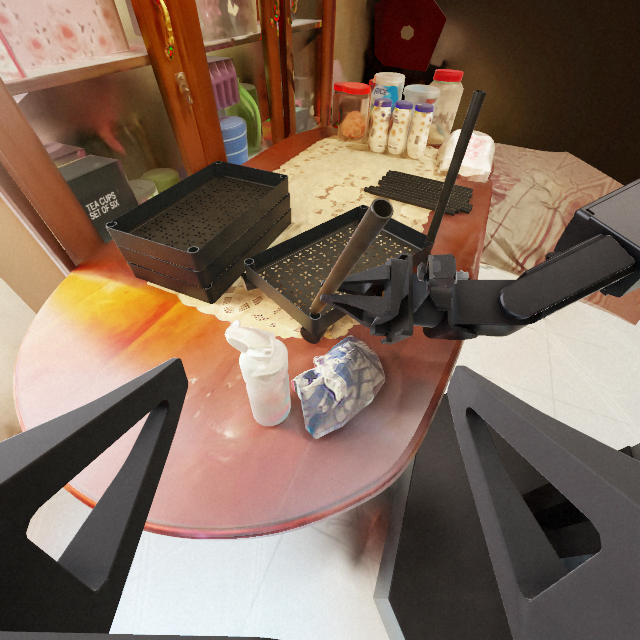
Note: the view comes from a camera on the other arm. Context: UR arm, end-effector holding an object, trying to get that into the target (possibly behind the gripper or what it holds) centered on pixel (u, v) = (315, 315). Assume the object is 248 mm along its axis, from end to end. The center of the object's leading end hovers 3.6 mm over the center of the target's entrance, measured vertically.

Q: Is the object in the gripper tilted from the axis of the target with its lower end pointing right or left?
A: Left
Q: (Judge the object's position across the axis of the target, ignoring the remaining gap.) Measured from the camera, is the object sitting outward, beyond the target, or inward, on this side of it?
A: Outward
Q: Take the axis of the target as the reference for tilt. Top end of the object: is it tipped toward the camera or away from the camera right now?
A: toward
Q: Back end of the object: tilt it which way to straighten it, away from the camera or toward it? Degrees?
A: Away from the camera, 27°
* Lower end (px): [314, 310]
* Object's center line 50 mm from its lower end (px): [321, 299]
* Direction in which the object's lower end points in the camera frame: [-0.21, 0.25, 0.95]
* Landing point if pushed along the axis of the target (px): [314, 311]
